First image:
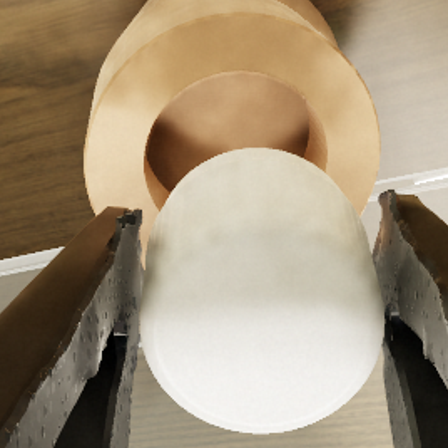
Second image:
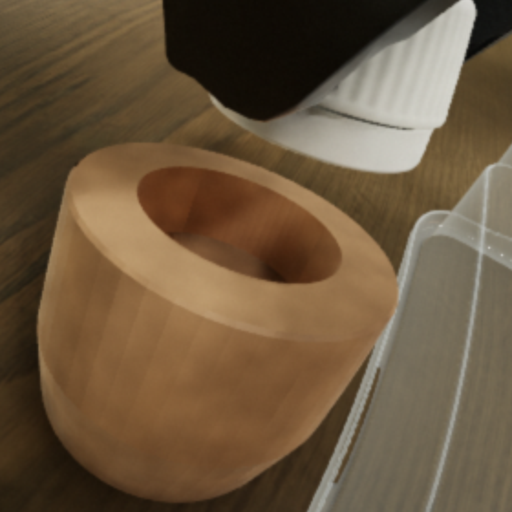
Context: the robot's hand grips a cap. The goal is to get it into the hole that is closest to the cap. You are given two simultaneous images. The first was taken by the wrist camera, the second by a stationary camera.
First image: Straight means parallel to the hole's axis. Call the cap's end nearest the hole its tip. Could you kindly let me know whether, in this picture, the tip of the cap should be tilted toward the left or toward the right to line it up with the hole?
The tip should be tilted toward the left.

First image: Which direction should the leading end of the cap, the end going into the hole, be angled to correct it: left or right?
left

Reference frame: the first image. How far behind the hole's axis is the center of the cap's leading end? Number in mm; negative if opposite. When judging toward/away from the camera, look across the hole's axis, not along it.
4.6

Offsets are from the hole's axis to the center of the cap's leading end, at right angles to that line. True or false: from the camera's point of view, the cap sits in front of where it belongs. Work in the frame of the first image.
False

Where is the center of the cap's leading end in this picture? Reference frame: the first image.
[256, 239]

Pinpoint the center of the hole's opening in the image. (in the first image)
[237, 160]

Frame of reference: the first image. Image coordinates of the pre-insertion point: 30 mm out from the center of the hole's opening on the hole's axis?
[270, 255]

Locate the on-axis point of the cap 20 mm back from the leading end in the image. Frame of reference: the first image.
[262, 327]

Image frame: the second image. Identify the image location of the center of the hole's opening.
[242, 217]

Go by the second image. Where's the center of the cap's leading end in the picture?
[316, 118]

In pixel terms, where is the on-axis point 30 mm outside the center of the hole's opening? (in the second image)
[318, 16]

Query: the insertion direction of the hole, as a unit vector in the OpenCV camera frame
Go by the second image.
[-0.28, 0.88, 0.39]

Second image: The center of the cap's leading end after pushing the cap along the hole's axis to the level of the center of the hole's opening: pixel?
[268, 233]

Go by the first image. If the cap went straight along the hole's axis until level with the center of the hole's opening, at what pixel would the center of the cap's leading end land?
[239, 186]
